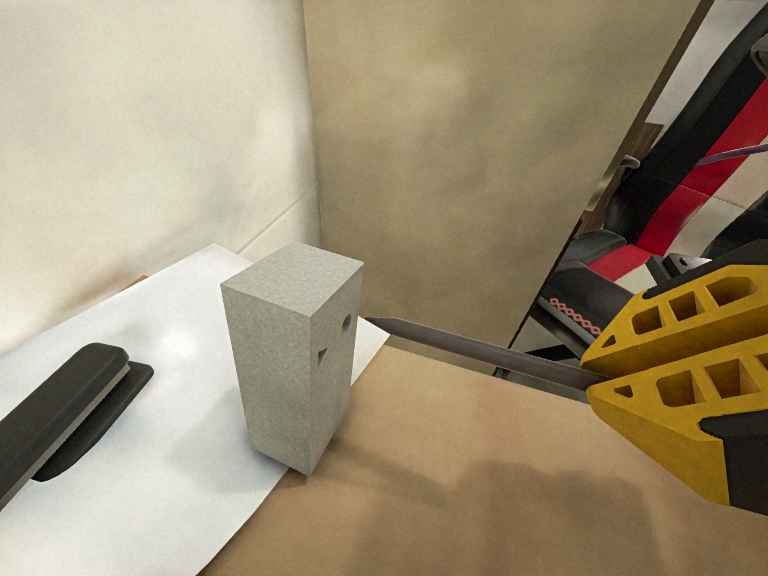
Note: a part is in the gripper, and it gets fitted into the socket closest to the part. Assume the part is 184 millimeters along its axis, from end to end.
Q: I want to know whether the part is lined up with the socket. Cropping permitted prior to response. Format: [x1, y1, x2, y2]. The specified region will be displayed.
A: [310, 260, 440, 390]
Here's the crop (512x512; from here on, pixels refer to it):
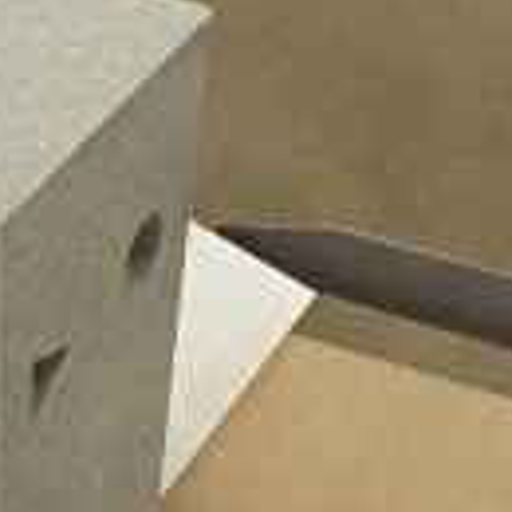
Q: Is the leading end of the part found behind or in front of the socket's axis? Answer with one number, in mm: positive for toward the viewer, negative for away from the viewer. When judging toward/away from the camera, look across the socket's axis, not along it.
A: -4.1
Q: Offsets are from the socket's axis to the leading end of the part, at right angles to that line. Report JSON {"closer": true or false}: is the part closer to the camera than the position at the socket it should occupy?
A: {"closer": false}
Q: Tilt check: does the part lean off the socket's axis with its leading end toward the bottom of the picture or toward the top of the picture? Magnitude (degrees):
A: down, 3°
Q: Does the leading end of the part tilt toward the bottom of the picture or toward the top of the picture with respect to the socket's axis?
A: down
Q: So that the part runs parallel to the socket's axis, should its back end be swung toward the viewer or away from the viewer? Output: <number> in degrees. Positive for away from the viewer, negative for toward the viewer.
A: 2
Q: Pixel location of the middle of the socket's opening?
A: [143, 252]
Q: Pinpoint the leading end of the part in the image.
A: [214, 229]
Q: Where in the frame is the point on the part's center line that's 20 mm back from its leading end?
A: [373, 274]
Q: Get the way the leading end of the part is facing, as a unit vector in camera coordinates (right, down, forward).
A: [-0.94, -0.24, 0.26]
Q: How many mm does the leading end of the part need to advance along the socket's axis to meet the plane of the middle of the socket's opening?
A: 6.1 mm
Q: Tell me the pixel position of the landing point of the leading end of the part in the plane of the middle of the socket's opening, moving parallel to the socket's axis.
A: [168, 213]
